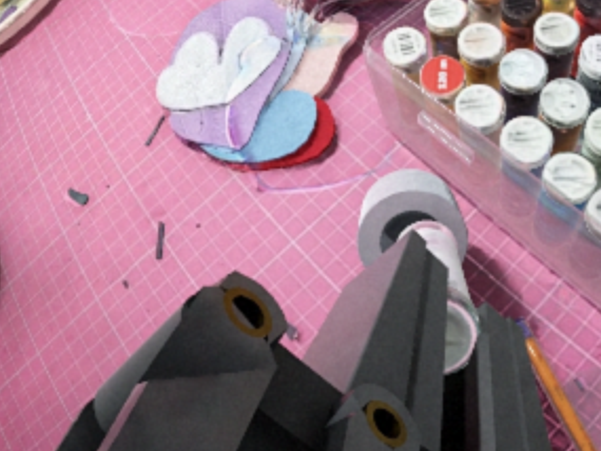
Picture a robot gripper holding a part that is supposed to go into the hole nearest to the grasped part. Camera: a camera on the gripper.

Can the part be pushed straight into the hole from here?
No. Tilt the part's rear end 4 deg farther from the camera, pivoting on its leading end. Shift the part 3.9 mm left. Then guide it straight in.
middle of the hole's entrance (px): [412, 242]
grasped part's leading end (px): [426, 250]
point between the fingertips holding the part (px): [433, 316]
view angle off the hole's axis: 22 deg
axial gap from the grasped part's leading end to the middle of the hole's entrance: 8.3 mm
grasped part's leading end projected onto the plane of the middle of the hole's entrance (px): [424, 241]
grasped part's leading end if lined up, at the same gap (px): [413, 252]
